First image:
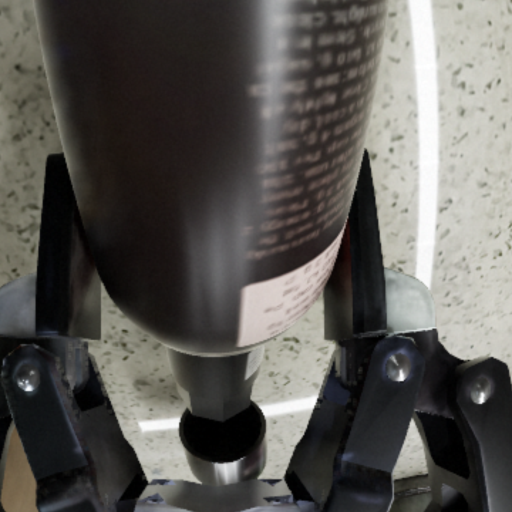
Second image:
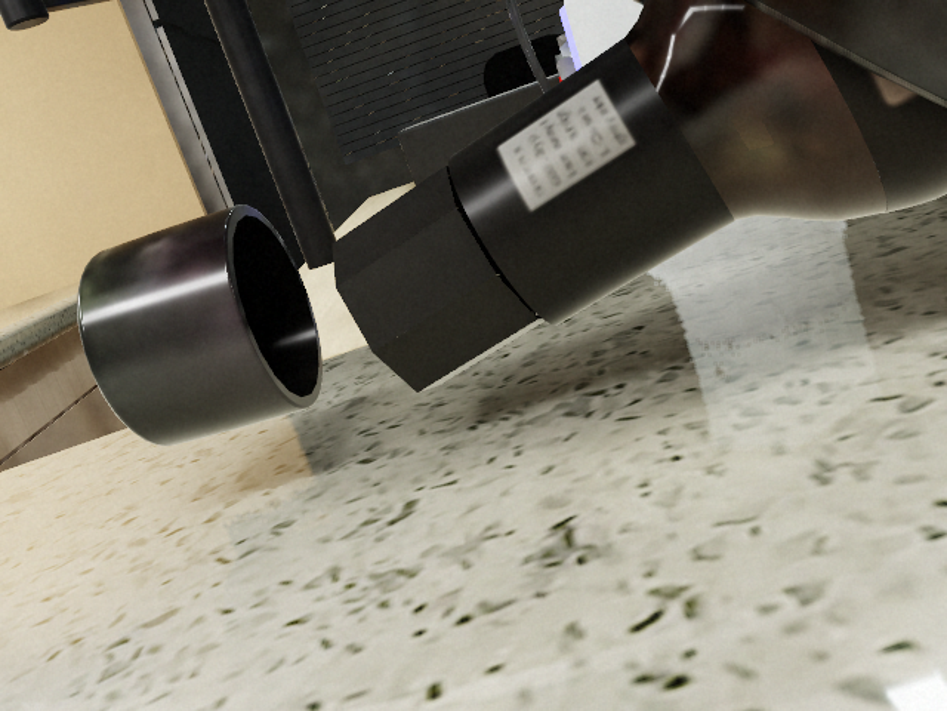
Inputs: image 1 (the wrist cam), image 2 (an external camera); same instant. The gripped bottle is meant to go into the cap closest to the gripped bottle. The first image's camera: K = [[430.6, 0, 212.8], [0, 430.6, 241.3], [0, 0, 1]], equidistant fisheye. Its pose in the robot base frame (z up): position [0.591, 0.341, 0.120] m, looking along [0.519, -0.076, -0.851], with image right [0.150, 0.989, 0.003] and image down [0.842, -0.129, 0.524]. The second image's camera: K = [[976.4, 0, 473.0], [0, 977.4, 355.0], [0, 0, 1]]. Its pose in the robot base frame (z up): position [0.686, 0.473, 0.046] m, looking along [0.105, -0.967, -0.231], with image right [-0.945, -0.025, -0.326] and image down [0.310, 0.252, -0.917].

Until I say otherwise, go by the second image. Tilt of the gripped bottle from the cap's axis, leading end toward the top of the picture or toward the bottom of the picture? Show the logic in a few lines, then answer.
Leading end at (387, 316)
50 mm back along its center line: (667, 135)
If it were straight, that would be at (702, 221)
The difference has a component of 91.6 px toward the top of the picture
At about 6.94 px/mm, that's 91.6 / 6.94 = 13.2 mm
Its tail end leans asin(13.2 / 50) = 15° that way, so its leading end points toward the bottom of the picture
Answer: down

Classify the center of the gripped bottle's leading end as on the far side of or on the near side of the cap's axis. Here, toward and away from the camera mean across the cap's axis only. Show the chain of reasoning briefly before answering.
The second image: leading end at (387, 316), cap at (277, 306)
The first image: leading end at (216, 385), cap at (222, 425)
Let g be the gap along the axis, d the offset away from the second image's camera, and s the offset downward in the second image
s ≈ 6.4 mm
In the second image it looks 15.6 mm out along the axis: 0.95 g + 0.32 d - 0.01 s = 15.6
In the first image it looks 0.1 mm across the axis (right is positive): -0.97 d + 0.25 s = 0.1
Solving: g = 16.0 mm, d = 1.5 mm
Answer: far side

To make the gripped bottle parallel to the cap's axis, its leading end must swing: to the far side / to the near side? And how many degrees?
7° to the near side
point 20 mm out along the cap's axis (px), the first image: (217, 392)
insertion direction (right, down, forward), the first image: [0.10, 0.86, 0.50]
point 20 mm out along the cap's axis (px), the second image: (397, 269)
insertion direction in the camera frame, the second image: [-0.95, 0.27, 0.15]
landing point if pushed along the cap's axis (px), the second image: (293, 344)
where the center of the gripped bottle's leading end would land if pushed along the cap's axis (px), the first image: (220, 412)
